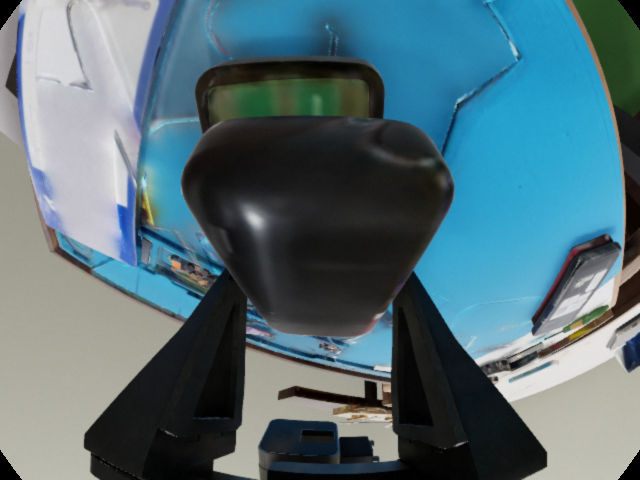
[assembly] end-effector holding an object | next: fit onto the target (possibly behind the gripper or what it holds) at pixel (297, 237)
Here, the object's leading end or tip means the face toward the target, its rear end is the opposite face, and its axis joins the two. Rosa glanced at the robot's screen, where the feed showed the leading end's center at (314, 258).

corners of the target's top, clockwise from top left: (186, 80), (397, 71), (356, 317), (255, 312)
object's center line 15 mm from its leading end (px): (312, 294)
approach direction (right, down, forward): [0.04, -0.71, 0.71]
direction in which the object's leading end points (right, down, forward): [0.03, -0.82, 0.58]
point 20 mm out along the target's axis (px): (292, 276)
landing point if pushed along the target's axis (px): (315, 238)
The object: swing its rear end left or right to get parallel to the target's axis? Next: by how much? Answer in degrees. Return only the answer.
left, 2°
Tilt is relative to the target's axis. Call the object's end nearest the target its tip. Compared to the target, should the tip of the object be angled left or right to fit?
Right.
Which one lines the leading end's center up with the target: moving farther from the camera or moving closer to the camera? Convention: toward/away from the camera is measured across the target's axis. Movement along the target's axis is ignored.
farther
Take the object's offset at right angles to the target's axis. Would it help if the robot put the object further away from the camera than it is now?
Yes
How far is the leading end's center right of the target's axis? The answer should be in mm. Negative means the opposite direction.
7.4
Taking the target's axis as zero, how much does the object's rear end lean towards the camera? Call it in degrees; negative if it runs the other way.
-10
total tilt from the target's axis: 10°
